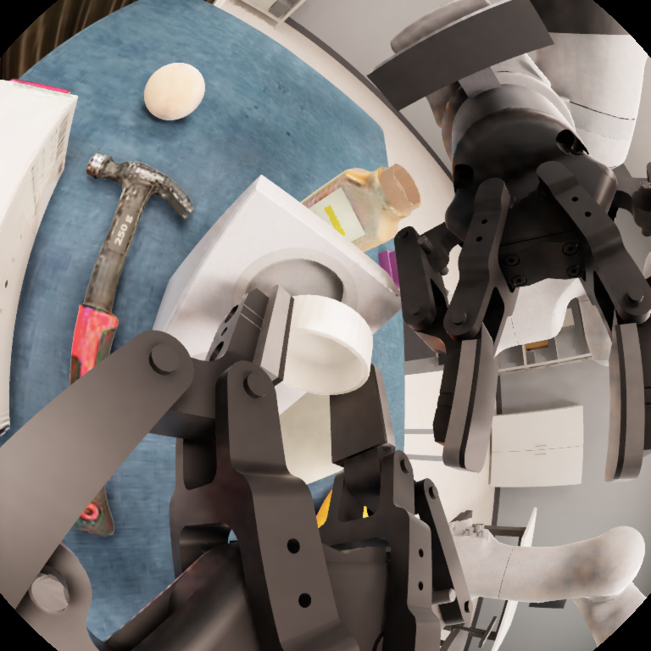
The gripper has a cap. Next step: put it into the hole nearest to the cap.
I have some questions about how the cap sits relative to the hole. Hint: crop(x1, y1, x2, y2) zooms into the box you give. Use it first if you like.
crop(170, 170, 420, 420)
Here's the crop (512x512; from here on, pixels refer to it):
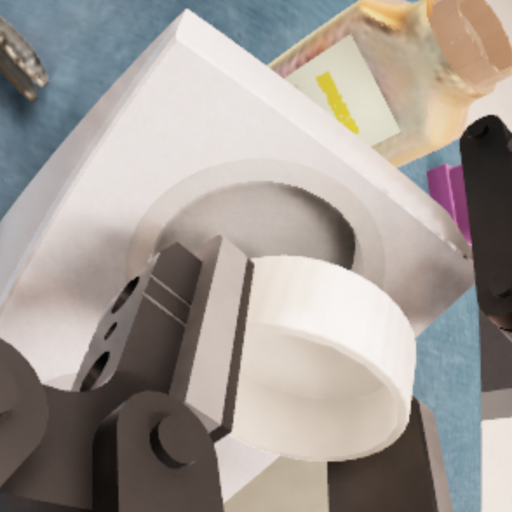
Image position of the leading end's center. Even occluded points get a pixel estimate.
[307, 333]
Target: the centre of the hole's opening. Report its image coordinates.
[256, 281]
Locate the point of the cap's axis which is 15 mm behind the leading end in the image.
[288, 400]
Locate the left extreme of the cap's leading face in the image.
[203, 320]
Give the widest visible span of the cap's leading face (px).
220 px
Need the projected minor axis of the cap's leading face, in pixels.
137 px
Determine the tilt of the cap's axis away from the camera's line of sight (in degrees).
52°
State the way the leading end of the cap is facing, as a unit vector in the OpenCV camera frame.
[0.20, -0.74, 0.64]
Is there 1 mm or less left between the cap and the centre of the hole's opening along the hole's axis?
no
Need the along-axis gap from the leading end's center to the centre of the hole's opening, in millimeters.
17 mm
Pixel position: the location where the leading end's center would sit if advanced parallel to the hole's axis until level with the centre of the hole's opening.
[296, 281]
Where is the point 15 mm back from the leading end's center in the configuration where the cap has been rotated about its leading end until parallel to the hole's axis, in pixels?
[318, 391]
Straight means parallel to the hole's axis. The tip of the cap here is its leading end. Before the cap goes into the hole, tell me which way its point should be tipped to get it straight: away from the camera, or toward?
Away
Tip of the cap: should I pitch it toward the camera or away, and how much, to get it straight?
Away, 9°
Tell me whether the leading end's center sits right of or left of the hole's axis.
right
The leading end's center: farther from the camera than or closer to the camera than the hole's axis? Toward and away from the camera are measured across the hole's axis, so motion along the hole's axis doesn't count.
farther
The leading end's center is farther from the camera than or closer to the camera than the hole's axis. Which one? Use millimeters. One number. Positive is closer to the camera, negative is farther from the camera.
-2
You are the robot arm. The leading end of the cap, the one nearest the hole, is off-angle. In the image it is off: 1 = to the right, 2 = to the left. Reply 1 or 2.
1
